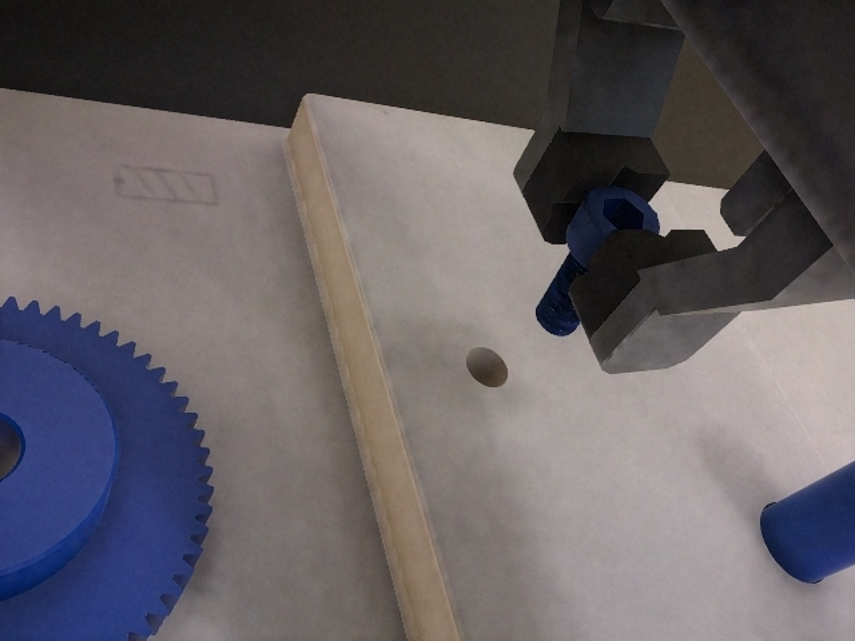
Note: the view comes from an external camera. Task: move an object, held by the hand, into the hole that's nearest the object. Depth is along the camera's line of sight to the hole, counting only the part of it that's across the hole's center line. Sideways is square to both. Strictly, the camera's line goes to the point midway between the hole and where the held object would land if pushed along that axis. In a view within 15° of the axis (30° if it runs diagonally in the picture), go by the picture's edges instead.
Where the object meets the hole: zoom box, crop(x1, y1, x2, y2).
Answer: crop(410, 190, 670, 450)
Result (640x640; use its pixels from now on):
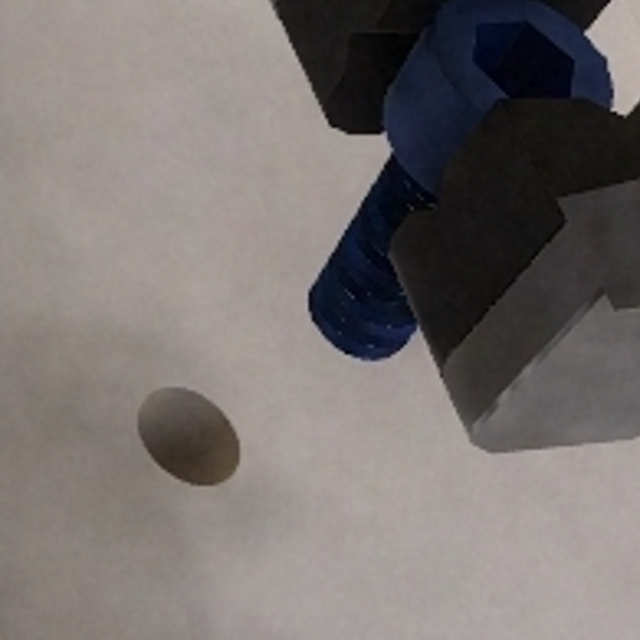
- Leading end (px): [356, 318]
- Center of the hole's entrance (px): [189, 434]
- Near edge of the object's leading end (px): [329, 350]
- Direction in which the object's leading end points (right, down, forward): [-0.26, 0.56, 0.79]
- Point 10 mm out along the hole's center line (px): [251, 364]
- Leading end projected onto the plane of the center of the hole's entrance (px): [259, 423]
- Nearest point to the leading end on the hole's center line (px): [284, 328]

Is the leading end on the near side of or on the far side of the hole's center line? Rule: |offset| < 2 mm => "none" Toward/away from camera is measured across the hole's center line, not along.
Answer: Far side

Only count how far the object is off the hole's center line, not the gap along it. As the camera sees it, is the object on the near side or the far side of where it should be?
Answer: the far side

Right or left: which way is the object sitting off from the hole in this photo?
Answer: right

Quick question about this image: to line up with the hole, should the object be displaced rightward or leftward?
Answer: It should be displaced leftward.

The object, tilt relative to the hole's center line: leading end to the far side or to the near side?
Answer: Far side
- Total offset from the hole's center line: 7 mm
